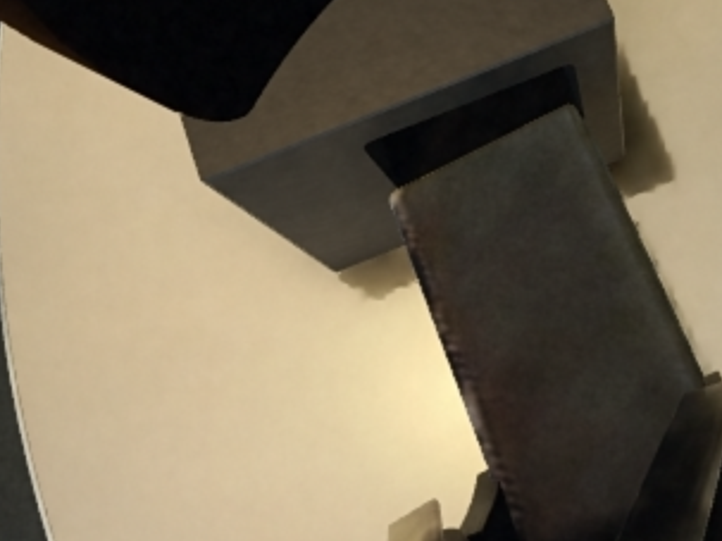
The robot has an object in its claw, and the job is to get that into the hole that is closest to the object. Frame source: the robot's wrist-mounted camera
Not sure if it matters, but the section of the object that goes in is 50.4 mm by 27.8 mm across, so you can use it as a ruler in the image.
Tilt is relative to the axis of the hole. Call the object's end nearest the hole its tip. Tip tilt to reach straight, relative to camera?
4° toward the camera.

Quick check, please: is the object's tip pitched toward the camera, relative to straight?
No

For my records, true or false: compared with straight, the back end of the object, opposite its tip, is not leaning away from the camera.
True

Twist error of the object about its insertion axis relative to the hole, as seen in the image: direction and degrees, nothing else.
counterclockwise 9°
